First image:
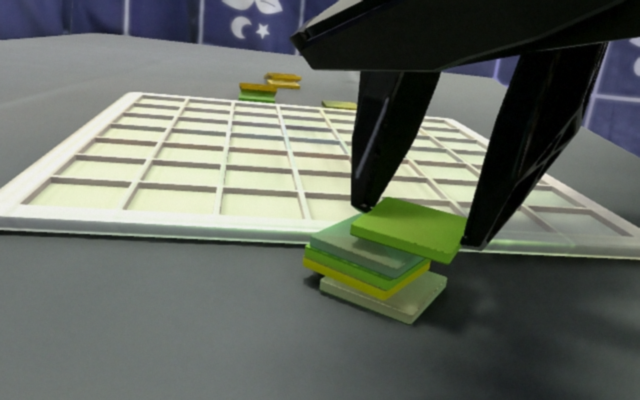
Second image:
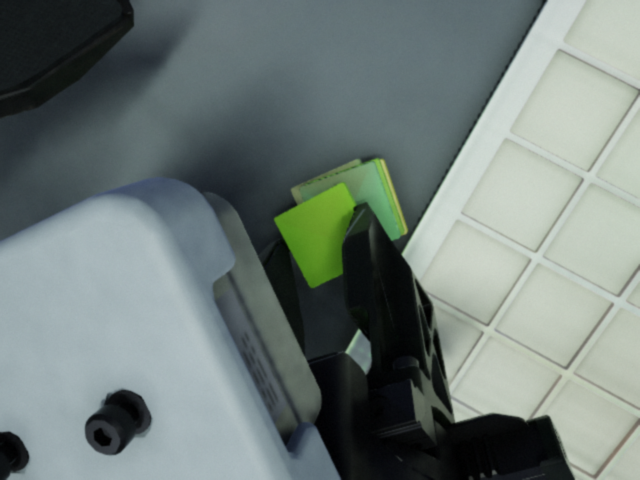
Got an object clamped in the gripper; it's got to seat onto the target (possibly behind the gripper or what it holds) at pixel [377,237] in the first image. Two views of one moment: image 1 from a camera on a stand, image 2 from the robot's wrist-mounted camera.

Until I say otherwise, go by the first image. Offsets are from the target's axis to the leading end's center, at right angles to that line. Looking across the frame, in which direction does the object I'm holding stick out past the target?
To the right.
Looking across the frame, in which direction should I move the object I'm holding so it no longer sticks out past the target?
To the left.
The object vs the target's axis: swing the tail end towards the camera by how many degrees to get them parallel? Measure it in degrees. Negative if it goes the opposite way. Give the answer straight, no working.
-2
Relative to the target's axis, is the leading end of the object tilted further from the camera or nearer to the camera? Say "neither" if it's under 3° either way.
neither
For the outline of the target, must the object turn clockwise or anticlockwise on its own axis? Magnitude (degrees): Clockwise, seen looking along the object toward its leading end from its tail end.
Clockwise, 8°
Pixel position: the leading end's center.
(413, 232)
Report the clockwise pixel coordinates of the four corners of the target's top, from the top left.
(308, 235), (360, 212), (442, 239), (397, 269)
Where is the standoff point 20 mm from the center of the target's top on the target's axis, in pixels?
(387, 167)
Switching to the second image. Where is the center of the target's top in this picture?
(349, 212)
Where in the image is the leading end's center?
(328, 234)
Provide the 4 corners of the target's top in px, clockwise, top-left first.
(297, 187), (373, 160), (401, 238), (326, 262)
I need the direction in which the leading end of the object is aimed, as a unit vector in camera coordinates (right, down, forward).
[0.23, -0.21, 0.95]
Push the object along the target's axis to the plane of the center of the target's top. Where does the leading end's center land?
(330, 232)
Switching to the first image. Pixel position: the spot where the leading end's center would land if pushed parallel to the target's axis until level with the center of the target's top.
(411, 242)
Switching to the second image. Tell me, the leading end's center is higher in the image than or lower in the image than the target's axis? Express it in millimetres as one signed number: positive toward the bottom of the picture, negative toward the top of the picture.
7.1
